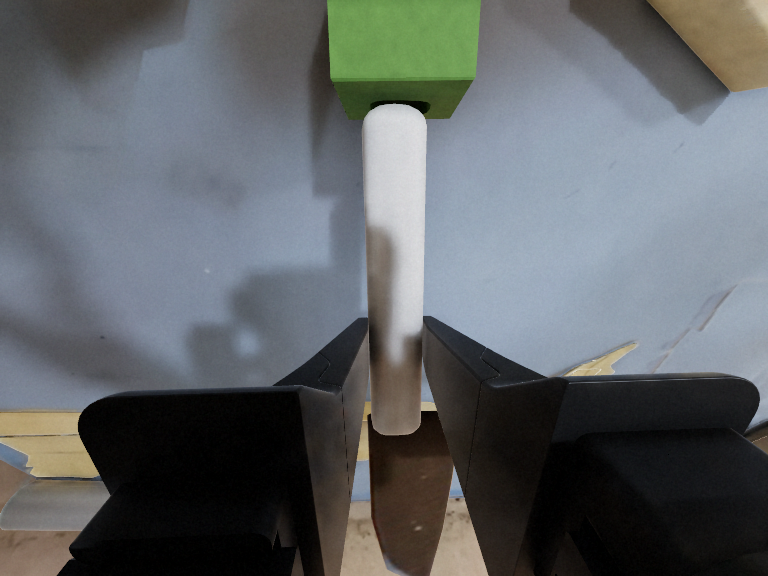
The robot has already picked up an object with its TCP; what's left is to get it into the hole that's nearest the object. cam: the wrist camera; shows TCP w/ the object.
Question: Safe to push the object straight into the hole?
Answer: No. Move the object 1.9 mm to the right and 11.0 mm further from the camera. Then slide it straight in.

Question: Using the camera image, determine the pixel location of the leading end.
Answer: [393, 105]

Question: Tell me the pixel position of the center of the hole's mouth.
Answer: [399, 108]

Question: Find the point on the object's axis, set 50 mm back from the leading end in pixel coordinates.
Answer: [394, 267]

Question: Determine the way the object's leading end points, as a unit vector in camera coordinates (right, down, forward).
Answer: [-0.01, -0.97, -0.26]

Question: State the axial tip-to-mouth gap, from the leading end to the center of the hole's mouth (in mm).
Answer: 2.7 mm

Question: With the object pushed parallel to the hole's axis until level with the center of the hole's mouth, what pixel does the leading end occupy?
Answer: [393, 95]
